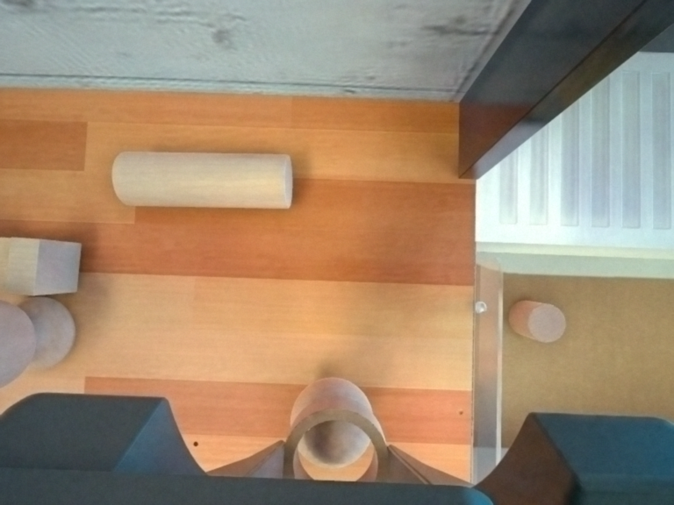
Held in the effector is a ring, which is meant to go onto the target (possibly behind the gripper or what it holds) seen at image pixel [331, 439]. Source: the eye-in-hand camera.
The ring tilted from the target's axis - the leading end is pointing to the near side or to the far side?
Far side

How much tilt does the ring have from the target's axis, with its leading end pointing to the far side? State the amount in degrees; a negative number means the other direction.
2.6

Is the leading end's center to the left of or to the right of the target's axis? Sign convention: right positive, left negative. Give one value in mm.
2.1

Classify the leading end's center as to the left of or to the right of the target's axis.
Right
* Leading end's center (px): (335, 446)
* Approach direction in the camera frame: [0.01, 0.05, 1.00]
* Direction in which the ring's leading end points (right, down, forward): [0.00, 0.09, 1.00]
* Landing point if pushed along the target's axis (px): (335, 438)
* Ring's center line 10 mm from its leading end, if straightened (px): (335, 458)
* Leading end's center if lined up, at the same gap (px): (330, 447)
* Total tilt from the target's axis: 2.6°
